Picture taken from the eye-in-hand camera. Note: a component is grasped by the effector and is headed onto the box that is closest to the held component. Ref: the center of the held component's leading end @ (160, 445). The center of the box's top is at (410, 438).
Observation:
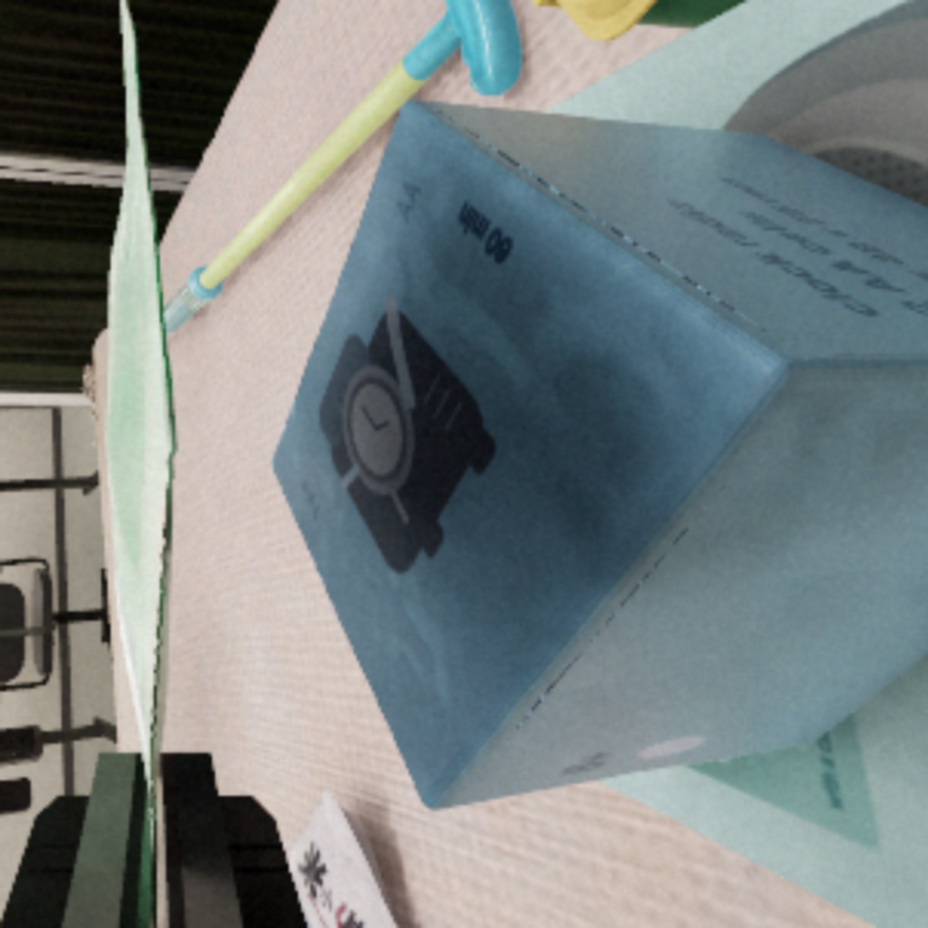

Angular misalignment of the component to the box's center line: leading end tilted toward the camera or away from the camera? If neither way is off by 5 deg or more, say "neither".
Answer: toward
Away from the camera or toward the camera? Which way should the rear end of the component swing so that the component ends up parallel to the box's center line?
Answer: toward
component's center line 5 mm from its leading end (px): (125, 446)
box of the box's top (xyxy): [265, 93, 788, 819]
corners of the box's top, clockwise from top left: (399, 93), (788, 373), (421, 819), (265, 463)
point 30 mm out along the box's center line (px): (228, 445)
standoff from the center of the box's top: 39.8 mm
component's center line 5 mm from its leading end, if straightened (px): (126, 446)
